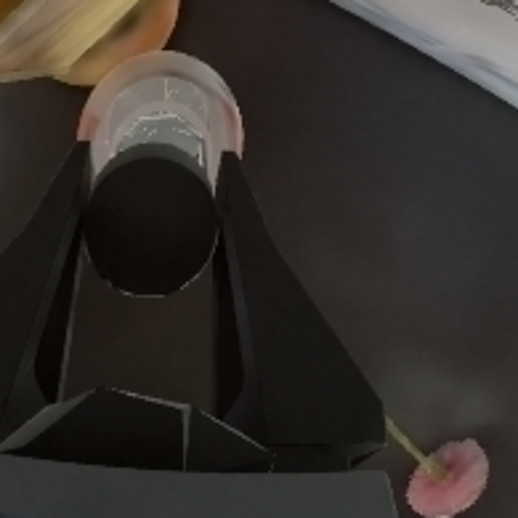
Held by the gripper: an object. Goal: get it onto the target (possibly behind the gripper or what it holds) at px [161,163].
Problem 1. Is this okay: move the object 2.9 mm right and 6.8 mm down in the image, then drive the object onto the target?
Not yet. That move goes the wrong way. Tilt the object's tail end 5° up in the image, pivoting on its leading end. Move the object 2.9 mm right and 6.8 mm up in the image. Then guide it straight on.
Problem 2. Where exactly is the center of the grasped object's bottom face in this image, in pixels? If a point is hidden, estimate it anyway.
(151, 210)
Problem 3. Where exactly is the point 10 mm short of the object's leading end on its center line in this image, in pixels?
(150, 223)
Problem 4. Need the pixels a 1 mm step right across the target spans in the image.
3.5
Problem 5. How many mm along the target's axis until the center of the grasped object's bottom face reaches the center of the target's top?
Can't tell exactly when looking along the axis: roughly 14 to 34 mm. A side view would settle it.
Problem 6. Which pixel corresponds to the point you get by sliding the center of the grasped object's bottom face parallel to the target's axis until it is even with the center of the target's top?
(151, 187)
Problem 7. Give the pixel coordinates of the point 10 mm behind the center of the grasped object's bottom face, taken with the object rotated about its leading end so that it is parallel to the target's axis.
(151, 219)
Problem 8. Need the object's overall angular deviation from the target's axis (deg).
5°
